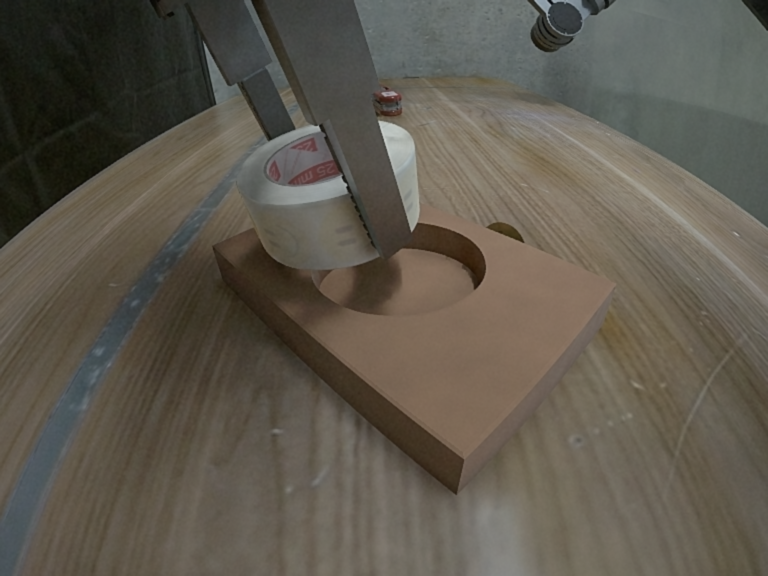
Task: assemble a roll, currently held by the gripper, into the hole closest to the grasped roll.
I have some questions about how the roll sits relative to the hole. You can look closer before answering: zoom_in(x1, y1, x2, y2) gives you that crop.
zoom_in(180, 70, 610, 500)
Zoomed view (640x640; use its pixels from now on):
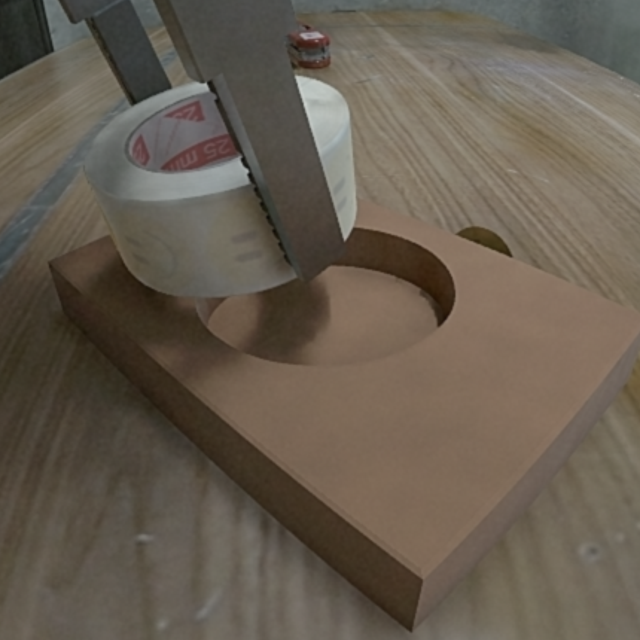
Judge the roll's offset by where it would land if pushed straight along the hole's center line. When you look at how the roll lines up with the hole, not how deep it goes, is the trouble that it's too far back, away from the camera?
Yes
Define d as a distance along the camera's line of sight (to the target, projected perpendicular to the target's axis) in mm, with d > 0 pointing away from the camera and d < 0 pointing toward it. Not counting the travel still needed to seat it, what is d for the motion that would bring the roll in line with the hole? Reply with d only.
-12.1
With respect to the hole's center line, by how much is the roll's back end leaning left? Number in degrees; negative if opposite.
5.6
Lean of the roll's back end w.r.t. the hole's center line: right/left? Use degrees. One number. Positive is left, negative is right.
5.6
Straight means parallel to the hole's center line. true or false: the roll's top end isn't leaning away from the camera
true
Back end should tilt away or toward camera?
away
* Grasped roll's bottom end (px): (235, 218)
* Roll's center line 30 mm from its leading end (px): (211, 123)
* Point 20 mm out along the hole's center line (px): (321, 216)
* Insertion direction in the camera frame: [0.05, 0.81, 0.58]
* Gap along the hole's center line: 16.1 mm
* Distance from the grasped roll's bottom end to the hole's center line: 25.8 mm
